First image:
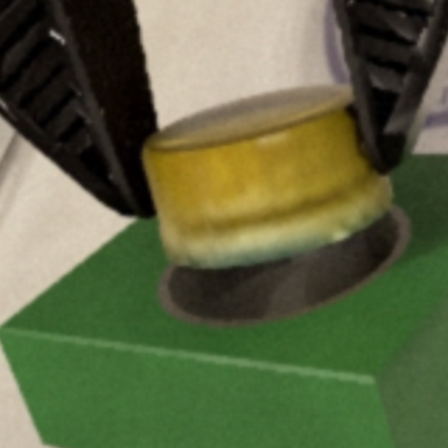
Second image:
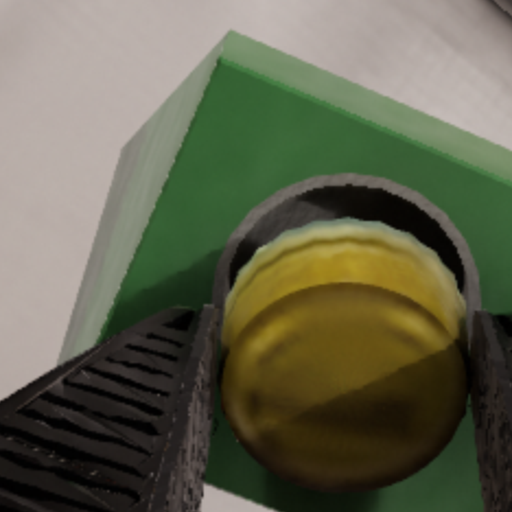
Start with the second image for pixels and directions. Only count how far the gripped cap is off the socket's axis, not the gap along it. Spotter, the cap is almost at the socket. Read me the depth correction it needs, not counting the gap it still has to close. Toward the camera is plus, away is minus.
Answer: +1.7 mm

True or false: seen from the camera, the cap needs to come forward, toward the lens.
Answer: True

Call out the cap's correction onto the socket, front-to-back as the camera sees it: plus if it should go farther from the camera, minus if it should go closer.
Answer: -1.7 mm

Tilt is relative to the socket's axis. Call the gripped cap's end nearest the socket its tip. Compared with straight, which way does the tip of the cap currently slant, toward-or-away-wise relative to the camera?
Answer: Toward the camera

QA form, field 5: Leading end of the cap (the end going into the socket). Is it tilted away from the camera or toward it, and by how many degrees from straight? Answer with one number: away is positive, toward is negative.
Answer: -9°
